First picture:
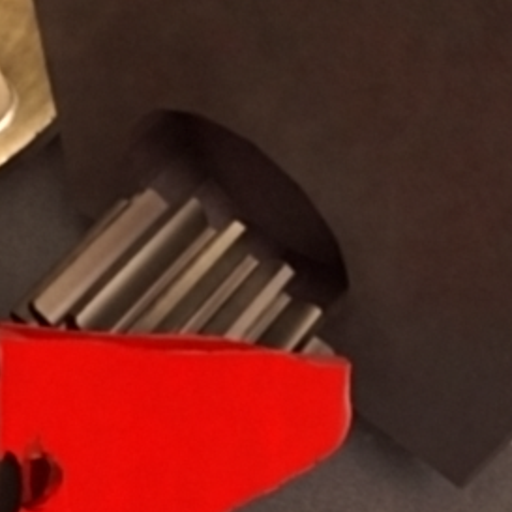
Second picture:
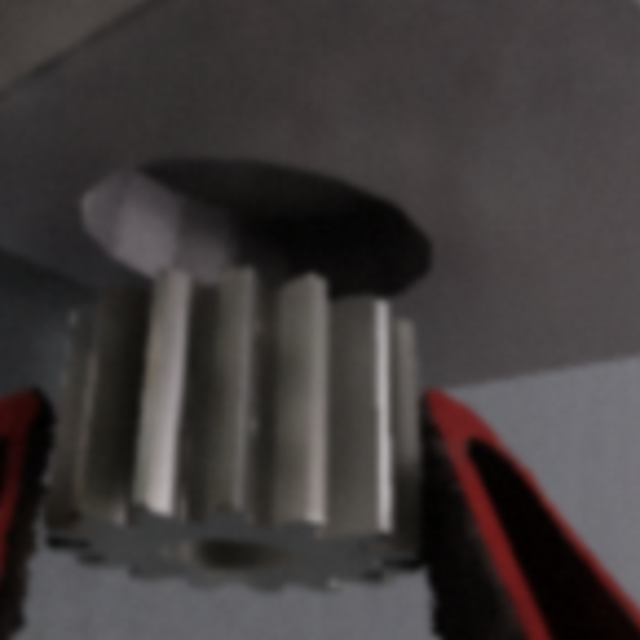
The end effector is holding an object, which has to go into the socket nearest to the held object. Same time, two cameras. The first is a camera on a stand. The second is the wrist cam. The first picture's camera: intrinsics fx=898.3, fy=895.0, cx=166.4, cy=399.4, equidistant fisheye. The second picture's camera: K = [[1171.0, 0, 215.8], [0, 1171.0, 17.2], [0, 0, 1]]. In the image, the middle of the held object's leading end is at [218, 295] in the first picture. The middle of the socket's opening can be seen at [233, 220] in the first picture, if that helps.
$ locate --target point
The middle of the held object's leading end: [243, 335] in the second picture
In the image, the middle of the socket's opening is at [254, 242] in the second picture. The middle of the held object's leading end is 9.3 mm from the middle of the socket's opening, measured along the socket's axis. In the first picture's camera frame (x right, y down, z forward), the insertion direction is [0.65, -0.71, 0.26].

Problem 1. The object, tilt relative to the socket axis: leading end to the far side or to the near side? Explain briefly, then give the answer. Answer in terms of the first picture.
If it were straight, the object would be seen about 67° from end-on
It's seen about 63° from end-on
Its back end leans 67 - 63 = 4° to the near side, so its leading end points to the far side
=> Far side
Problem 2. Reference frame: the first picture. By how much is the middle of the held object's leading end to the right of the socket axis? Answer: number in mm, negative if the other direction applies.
6.3
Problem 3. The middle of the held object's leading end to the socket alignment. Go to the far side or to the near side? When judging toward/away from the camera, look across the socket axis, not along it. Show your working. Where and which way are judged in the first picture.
The first picture: leading end at [218, 295], socket at [233, 220]
The second picture: leading end at [243, 335], socket at [254, 242]
Let g be the gap along the axis, d the offset away from the first picture's camera, and s the offset to the right in the first picture
s ≈ 6.3 mm
In the first picture it looks 9.9 mm out along the axis: 0.89 g + 0.45 d - 0.01 s = 9.9
In the second picture it looks 0.2 mm across the axis (right is positive): -0.84 d + 0.54 s = 0.2
Solving: g = 9.3 mm, d = 3.8 mm
=> Near side
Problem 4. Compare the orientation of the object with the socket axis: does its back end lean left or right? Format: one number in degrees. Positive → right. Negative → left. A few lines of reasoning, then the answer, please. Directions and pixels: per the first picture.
Leading end at [218, 295]
10 mm back along its center line: [179, 339]
If it were straight, that would be at [177, 340]
The difference has a component of 1.3 px right
At about 6.62 px/mm, that's 1.3 / 6.62 = 0.2 mm
Its back end leans asin(0.2 / 10) = 1° that way, so its leading end points left
=> 1
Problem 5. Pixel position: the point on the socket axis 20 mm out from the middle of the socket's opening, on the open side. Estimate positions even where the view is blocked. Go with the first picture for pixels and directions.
[148, 308]
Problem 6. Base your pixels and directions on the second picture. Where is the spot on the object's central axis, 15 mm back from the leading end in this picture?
[236, 460]
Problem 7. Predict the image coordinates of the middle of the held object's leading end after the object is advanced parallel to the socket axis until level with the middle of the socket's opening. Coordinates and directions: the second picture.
[253, 265]
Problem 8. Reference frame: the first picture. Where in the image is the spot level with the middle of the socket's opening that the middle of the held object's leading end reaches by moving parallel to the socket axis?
[255, 256]
